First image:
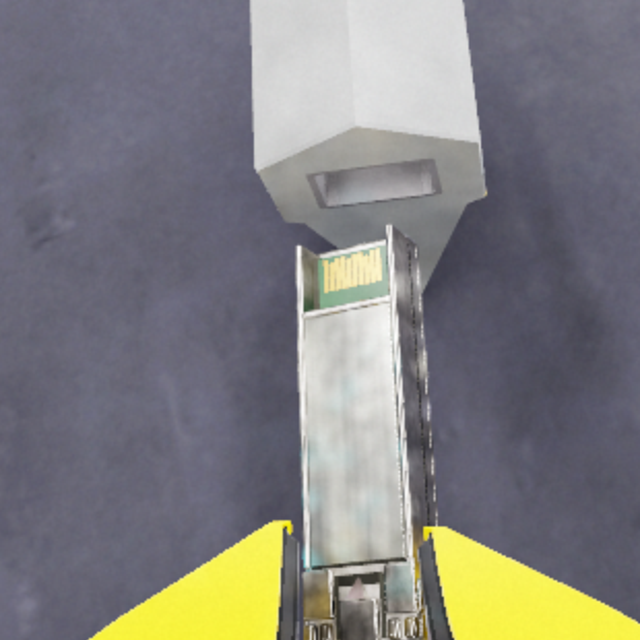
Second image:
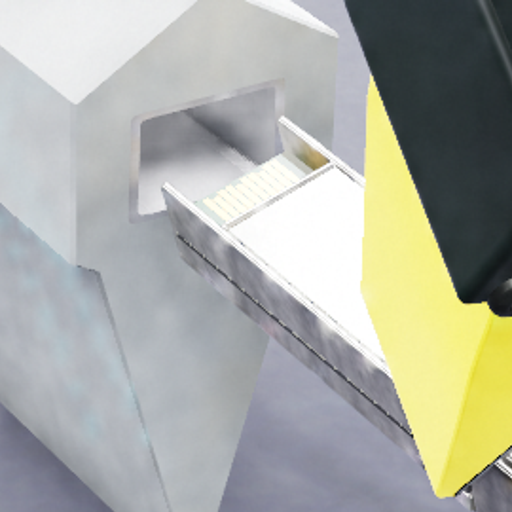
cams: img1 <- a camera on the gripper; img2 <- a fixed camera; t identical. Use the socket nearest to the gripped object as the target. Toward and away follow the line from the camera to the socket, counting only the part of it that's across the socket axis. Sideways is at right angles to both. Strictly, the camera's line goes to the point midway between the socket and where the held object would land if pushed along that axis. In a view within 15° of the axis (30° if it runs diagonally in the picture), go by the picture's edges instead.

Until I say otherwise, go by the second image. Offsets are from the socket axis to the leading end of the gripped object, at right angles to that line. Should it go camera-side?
No.
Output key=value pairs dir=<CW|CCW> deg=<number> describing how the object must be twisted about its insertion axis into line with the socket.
dir=CW deg=16.7
